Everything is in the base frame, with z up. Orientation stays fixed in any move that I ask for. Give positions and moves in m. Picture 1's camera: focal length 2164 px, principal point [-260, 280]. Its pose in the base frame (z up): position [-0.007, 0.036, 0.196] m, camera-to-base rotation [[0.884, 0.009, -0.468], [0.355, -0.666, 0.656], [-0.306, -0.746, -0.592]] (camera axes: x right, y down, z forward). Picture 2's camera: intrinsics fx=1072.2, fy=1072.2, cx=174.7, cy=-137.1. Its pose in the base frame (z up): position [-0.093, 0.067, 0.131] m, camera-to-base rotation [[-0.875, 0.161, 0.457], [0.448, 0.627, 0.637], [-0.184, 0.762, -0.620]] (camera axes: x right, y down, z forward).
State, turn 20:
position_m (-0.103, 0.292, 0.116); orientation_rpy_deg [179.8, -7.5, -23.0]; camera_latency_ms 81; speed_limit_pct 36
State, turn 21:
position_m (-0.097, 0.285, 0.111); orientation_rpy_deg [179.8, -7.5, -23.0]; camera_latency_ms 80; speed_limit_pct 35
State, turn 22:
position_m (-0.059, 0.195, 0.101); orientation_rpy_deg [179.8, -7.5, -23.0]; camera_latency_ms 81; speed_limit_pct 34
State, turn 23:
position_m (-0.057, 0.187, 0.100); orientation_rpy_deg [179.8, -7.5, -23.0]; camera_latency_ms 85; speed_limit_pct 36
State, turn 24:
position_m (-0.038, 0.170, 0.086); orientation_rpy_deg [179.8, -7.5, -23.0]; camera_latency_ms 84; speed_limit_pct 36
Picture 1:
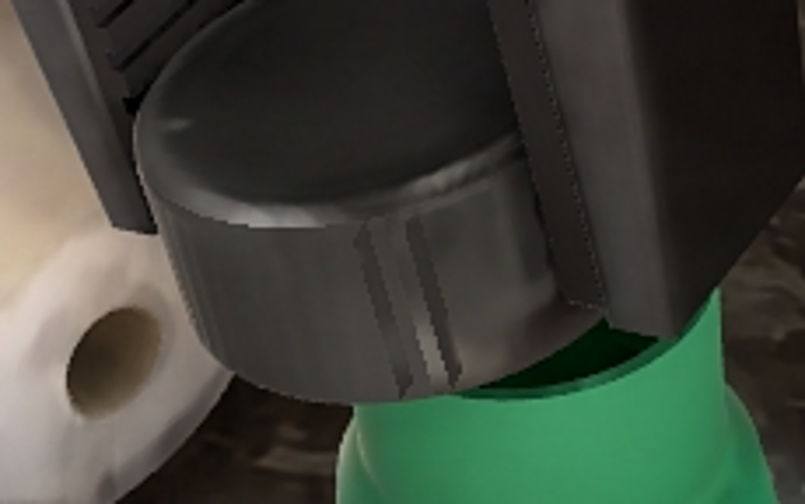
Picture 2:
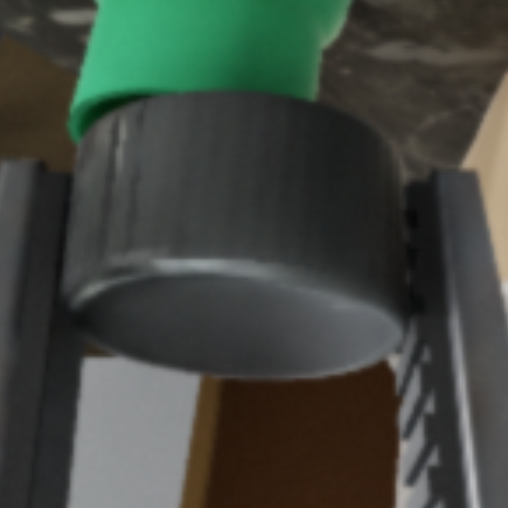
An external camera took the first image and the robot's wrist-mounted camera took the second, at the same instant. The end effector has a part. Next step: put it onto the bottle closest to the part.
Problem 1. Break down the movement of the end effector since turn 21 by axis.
(0.059, -0.115, -0.025)
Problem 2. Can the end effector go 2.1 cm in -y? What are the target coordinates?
(-0.038, 0.149, 0.086)
